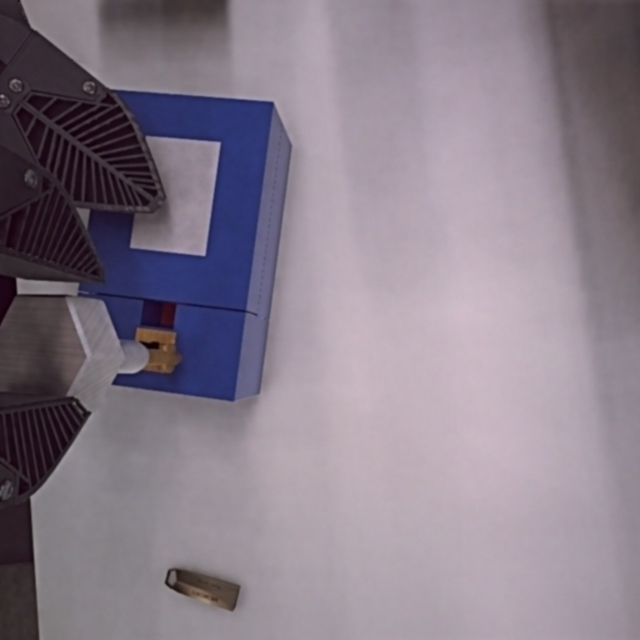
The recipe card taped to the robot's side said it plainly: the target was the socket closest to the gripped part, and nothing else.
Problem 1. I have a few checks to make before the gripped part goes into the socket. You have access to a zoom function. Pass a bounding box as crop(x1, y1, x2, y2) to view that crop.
crop(120, 250, 280, 410)
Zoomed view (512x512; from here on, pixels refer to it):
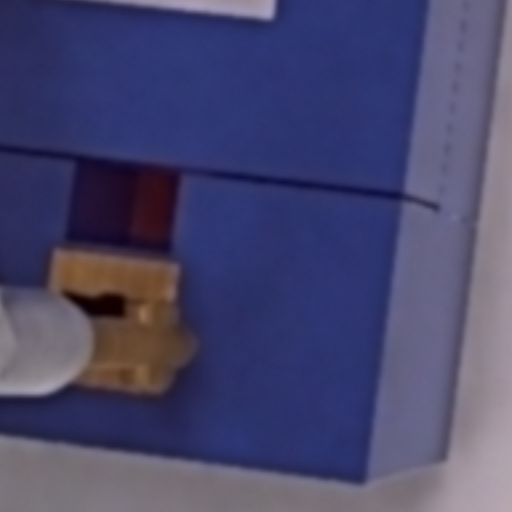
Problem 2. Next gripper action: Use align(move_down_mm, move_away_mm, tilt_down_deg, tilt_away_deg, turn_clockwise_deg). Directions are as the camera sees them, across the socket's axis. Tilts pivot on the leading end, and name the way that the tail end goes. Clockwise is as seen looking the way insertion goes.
align(-2.9, 13.9, 0, -15, 0)
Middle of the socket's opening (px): (106, 321)
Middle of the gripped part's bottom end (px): (188, 345)
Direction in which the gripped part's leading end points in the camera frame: [0.36, 0.08, 0.93]
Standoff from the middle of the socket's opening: 7.1 mm
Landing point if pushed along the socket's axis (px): (206, 345)
